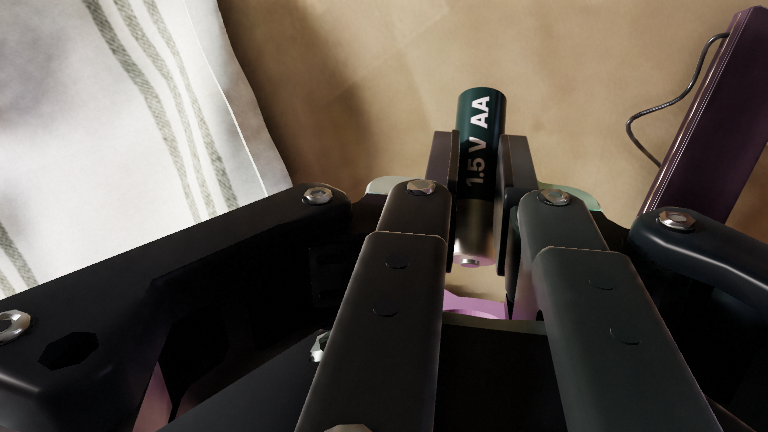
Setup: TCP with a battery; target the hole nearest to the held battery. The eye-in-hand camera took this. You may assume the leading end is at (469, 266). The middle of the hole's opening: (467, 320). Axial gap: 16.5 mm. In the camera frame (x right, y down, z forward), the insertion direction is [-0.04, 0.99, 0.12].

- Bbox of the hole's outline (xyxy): [432, 309, 503, 333]
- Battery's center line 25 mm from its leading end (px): (476, 177)
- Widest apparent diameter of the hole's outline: 72 px
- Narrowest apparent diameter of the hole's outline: 23 px
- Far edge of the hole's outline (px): (468, 309)
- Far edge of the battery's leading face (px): (469, 270)
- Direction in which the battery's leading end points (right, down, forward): [-0.12, 0.95, -0.28]
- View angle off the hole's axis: 72 degrees
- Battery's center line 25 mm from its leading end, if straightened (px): (475, 171)
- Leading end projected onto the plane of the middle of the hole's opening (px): (465, 326)

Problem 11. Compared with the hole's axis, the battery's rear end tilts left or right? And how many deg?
0 degrees

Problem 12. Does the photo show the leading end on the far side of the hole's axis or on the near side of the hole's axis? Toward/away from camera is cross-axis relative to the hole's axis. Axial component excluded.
Near side

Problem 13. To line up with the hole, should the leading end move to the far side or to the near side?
Far side

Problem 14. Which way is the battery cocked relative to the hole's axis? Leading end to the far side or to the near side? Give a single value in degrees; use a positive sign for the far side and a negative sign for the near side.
-23
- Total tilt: 23 degrees
